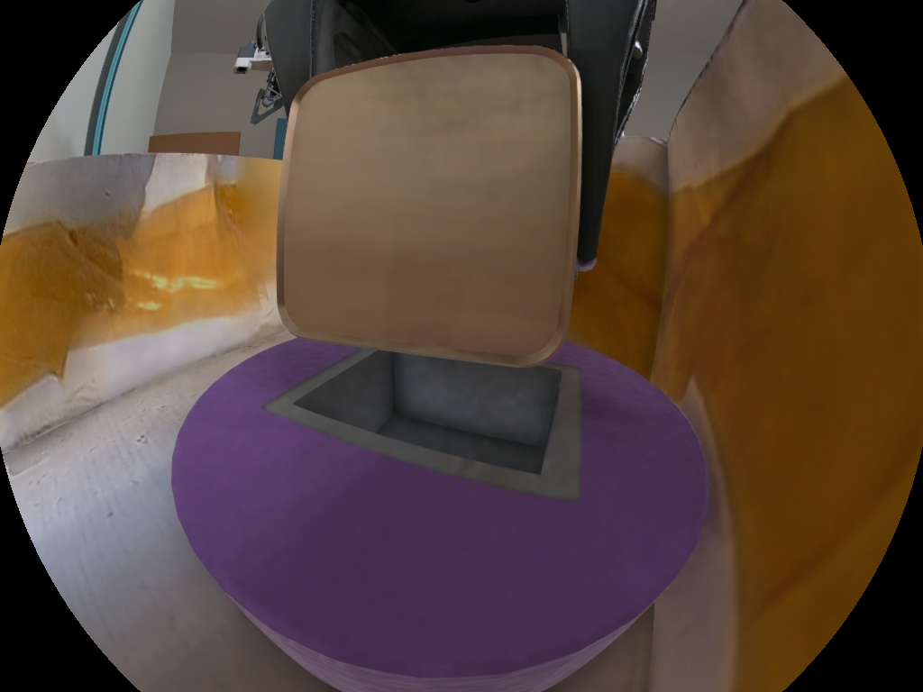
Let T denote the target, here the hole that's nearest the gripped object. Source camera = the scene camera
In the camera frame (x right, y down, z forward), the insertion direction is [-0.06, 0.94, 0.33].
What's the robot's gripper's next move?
Tilt the gripped object's top 4° toward the camera, pivoting on its bottom. Roll it 6° clockwise, as seen from its top. Move the gripped object 1.9 mm right and 1.2 mm toward the camera. Then push it straight in.
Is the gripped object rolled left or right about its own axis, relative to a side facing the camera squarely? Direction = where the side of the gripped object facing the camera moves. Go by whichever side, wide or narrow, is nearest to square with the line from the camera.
left
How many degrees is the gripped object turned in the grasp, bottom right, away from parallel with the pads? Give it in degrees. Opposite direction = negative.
-1
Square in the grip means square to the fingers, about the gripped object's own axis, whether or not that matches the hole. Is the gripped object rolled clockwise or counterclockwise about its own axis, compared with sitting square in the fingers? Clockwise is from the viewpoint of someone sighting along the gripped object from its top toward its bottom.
counterclockwise
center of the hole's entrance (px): [443, 386]
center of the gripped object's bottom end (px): [436, 328]
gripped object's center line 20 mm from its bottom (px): [441, 226]
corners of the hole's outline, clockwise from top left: [289, 403], [393, 341], [562, 370], [550, 476]
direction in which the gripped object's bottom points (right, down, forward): [-0.06, 0.96, 0.26]
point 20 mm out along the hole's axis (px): [448, 290]
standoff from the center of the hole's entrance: 12.2 mm
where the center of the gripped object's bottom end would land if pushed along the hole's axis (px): [434, 383]
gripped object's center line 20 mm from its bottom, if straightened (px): [441, 225]
